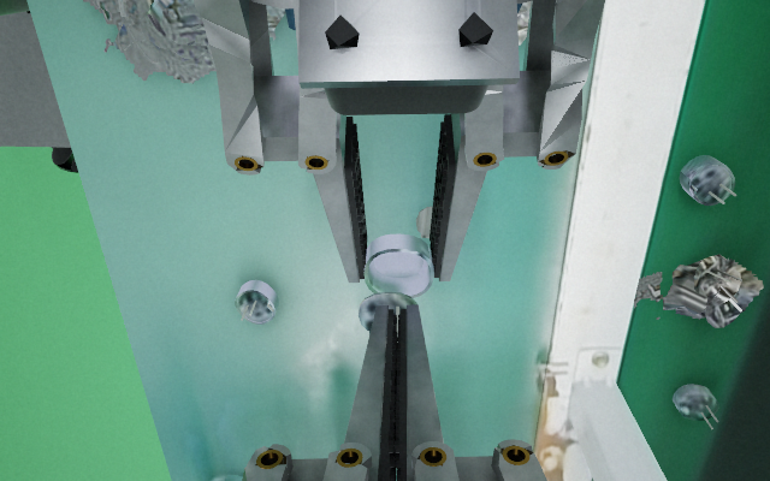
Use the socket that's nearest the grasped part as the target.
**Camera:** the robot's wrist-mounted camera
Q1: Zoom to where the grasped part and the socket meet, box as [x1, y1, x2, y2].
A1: [340, 210, 530, 400]
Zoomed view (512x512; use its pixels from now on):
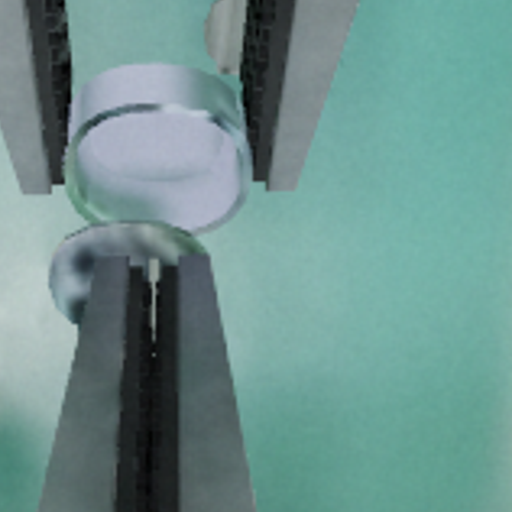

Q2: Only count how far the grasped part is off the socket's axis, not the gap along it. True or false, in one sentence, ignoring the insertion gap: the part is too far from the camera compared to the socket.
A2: True, it is too far from the camera.

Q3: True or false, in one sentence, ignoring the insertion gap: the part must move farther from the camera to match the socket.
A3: False, it must not move farther from the camera.

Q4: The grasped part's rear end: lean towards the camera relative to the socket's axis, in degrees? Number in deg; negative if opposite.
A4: 0

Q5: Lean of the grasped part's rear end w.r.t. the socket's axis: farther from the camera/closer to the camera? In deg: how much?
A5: 0 deg

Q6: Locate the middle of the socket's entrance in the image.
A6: (158, 172)

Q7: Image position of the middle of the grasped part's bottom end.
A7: (130, 276)

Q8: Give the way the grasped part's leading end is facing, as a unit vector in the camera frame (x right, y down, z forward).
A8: [0.03, -0.47, 0.88]

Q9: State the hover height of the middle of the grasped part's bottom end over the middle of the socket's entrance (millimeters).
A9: 3.2 mm
